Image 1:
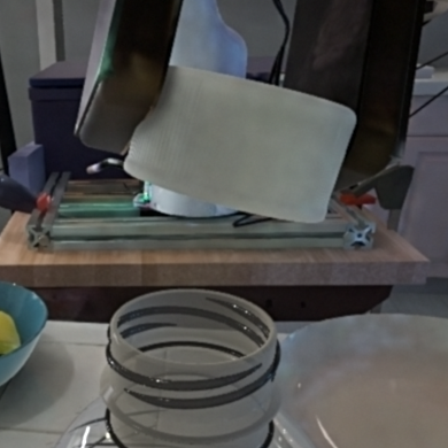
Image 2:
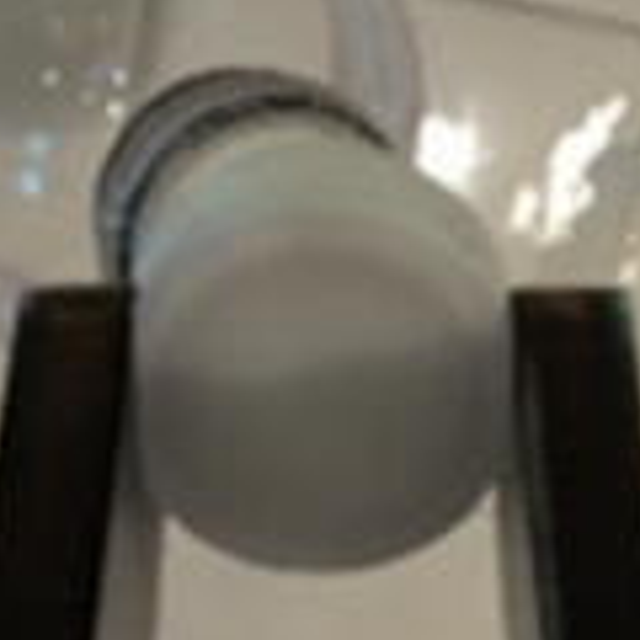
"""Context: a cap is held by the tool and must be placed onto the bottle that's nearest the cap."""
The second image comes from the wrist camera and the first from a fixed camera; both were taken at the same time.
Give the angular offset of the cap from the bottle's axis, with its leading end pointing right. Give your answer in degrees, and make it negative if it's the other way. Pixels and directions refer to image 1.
-13
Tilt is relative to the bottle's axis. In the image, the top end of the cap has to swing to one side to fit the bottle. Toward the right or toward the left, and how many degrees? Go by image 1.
Toward the left, 13°
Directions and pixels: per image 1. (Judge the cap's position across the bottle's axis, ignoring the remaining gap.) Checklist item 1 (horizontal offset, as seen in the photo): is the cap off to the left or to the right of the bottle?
Right
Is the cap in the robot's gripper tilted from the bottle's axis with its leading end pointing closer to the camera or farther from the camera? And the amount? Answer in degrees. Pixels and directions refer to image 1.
closer, 9 degrees
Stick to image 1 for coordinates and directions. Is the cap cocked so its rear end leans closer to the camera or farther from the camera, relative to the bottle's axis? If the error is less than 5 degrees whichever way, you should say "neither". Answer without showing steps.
farther
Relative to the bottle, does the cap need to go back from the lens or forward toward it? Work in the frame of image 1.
Back from the lens, 1.1 mm.
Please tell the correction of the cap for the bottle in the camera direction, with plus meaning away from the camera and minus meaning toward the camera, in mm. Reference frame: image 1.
+1.1 mm
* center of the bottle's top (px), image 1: (192, 322)
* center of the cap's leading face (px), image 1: (221, 192)
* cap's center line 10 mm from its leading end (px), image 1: (245, 112)
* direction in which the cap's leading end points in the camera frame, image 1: [-0.22, 0.91, 0.34]
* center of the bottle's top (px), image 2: (287, 266)
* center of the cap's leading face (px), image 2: (319, 321)
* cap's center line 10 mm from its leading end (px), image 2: (319, 384)
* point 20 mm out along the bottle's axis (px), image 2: (357, 344)
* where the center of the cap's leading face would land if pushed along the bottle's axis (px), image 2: (254, 247)
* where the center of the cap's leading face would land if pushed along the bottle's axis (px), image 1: (212, 327)
